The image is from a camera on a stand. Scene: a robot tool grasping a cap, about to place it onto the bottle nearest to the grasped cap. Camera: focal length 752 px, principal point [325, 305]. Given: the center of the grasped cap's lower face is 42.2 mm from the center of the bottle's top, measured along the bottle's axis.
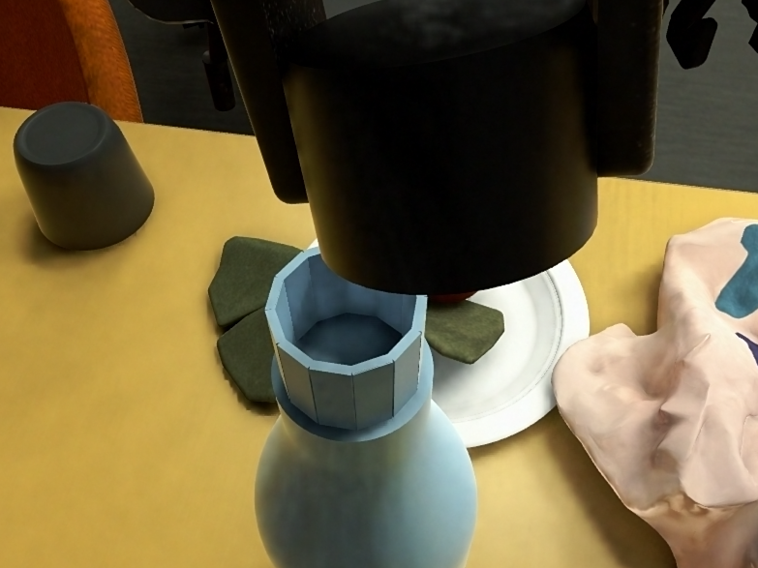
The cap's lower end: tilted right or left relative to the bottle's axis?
right
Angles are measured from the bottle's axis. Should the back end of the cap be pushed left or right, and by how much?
Right, 8°
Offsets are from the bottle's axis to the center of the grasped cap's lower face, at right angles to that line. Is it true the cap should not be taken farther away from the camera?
No
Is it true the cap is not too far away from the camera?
Yes
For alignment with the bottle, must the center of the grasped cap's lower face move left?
yes
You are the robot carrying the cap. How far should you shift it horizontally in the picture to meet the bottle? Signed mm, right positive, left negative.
-17.3 mm
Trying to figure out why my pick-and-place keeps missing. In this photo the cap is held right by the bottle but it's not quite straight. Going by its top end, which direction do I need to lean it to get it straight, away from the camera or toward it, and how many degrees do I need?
Toward the camera, 24°
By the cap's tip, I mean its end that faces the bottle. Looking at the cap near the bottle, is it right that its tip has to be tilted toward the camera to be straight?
No
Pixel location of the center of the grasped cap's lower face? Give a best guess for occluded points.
[453, 223]
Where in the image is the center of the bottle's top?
[345, 303]
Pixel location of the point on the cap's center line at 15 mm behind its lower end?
[442, 118]
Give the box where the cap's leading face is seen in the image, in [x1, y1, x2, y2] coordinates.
[320, 167, 597, 297]
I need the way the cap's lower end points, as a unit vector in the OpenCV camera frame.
[0.18, 0.83, 0.53]
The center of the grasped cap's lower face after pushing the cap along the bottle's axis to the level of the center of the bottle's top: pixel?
[436, 369]
